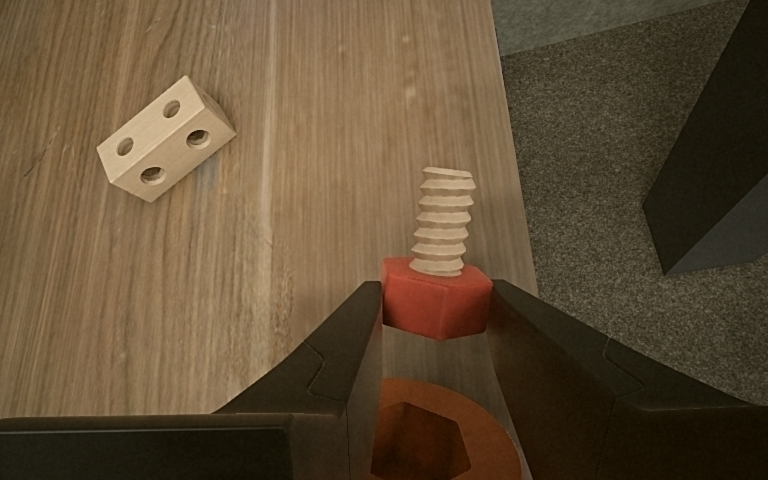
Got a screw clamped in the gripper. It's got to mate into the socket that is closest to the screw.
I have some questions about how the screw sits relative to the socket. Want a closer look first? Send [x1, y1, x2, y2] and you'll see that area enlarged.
[170, 50, 600, 480]
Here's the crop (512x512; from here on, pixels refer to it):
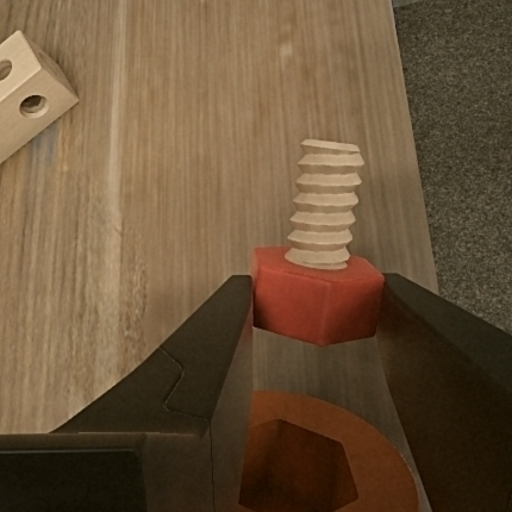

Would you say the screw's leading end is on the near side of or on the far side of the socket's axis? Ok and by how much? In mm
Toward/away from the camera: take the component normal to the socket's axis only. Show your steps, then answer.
Leading end at (307, 319), socket at (286, 467)
Gap along the axis ≈ 34.5 mm
Pushed straight in, it lands at (286, 461)
Its miss has a component of 5.2 px to the far side
Scale that way ≈ 3.22 px/mm
Offset = 5.2 / 3.22 = 1.6 mm
Answer: Far side, 1.6 mm

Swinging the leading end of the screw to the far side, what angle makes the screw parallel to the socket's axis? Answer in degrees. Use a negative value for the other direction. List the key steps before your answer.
Leading end at (307, 319)
30 mm back along its center line: (329, 170)
If it were straight, that would be at (329, 172)
The difference has a component of 3.3 px to the far side
At about 0.98 px/mm, that's 3.3 / 0.98 = 3.4 mm
Its back end leans asin(3.4 / 30) = 7° that way, so its leading end points to the near side
Answer: 7
